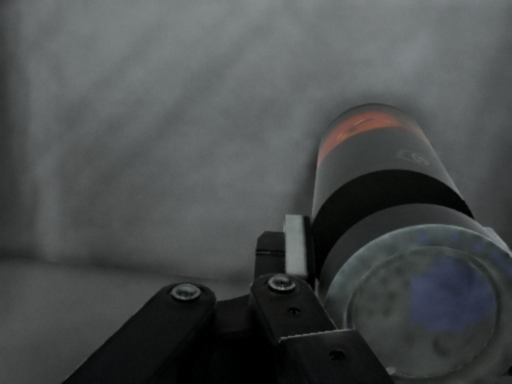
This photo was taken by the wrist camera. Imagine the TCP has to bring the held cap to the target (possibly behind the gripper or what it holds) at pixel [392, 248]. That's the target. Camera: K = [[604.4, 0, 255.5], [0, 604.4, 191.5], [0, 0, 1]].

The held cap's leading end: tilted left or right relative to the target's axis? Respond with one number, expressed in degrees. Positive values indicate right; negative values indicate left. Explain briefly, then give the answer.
Leading end at [412, 291]
10 mm back along its center line: [423, 315]
If it were straight, that would be at [417, 316]
The difference has a component of 5.2 px right
At about 5.15 px/mm, that's 5.2 / 5.15 = 1.0 mm
Its rear end leans asin(1.0 / 10) = 6° that way, so its leading end points left
So: -6

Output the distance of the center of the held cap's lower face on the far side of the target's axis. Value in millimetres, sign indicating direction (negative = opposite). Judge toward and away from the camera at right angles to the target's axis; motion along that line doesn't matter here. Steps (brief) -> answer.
Leading end at [412, 291], target at [392, 248]
Gap along the axis ≈ 17.5 mm
Pushed straight on, it lands at [404, 257]
Its miss has a component of 10.1 px away from the camera
Scale that way ≈ 3.78 px/mm
Offset = 10.1 / 3.78 = 2.7 mm
So: 2.7

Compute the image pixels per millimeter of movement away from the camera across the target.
3.8

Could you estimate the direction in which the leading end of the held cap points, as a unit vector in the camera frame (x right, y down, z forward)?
[0.03, -0.31, 0.95]

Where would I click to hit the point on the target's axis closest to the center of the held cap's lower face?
[399, 282]
